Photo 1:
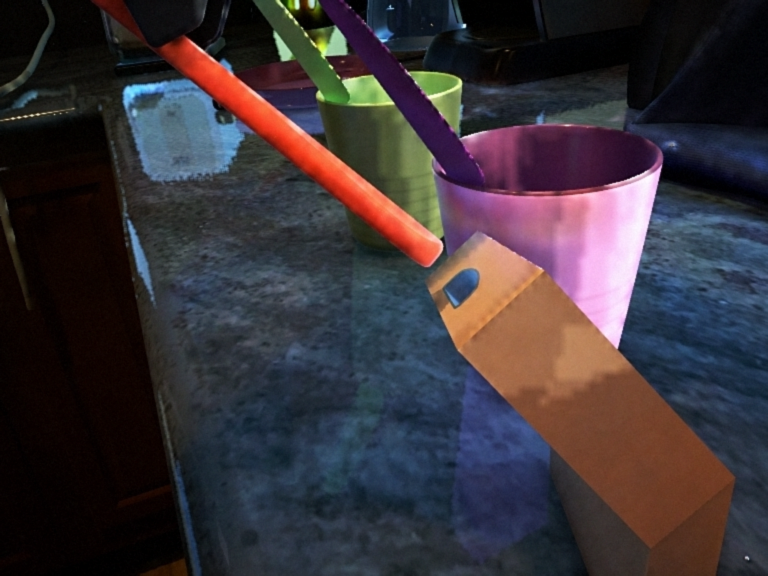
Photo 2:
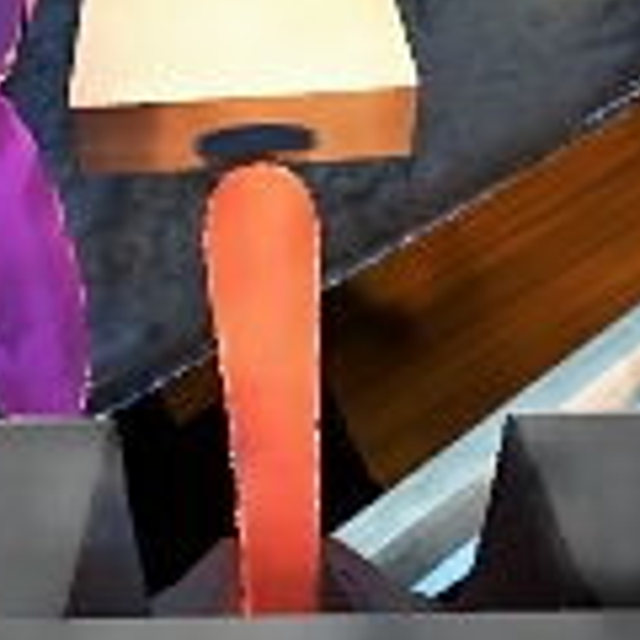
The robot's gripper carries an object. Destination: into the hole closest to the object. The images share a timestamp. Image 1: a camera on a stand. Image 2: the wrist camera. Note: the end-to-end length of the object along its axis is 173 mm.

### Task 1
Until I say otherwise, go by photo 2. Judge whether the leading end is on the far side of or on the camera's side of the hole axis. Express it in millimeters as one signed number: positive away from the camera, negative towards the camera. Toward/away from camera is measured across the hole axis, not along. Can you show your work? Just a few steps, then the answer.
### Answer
Photo 2: leading end at (259, 170), hole at (255, 139)
Photo 1: leading end at (436, 257), hole at (462, 284)
Let g be the gap along the axis, d the offset away from photo 2's camera, and s the offset to the right in photo 2
s ≈ 0.2 mm
In photo 2 it looks 6.4 mm out along the axis: 0.72 g + 0.69 d = 6.4
In photo 1 it looks 0.1 mm across the axis (right is positive): -1.0 d + 0.01 s = 0.1
Solving: g = 9.0 mm, d = -0.1 mm
Final answer: -0.1

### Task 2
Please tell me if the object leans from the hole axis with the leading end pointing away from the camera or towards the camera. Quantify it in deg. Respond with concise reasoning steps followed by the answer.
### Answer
If it were straight, the object would be seen about 48° from end-on
It's seen about 56° from end-on
Its back end leans 56 - 48 = 8° away from the camera, so its leading end points towards the camera
Final answer: 8° towards
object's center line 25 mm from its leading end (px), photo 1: (352, 189)
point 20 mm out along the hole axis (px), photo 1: (403, 222)
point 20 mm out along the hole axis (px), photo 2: (261, 212)
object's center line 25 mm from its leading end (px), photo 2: (267, 280)
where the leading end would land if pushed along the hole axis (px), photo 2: (257, 139)
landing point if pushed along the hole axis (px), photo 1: (462, 284)

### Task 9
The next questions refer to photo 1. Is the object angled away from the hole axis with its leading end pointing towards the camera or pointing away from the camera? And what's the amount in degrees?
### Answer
0°
